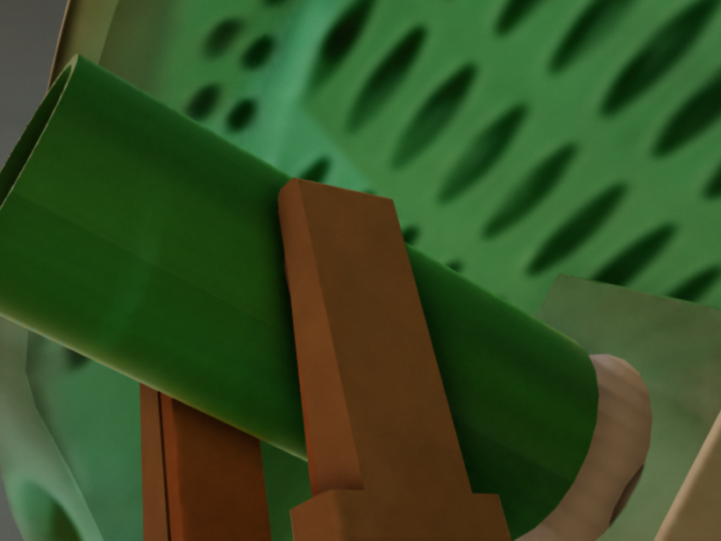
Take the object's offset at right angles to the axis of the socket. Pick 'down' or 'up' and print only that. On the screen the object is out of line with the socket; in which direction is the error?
down
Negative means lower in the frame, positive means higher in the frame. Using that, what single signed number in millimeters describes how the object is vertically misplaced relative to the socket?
-0.7 mm
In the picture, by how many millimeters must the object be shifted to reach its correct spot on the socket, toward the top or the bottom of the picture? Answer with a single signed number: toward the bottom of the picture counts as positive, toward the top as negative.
-0.7 mm
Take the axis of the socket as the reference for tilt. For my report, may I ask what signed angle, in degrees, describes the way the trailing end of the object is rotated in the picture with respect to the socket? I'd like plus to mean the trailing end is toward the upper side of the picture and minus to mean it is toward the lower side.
-3°
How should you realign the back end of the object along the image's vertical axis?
Tilt it up
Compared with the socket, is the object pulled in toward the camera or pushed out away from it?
Pulled in
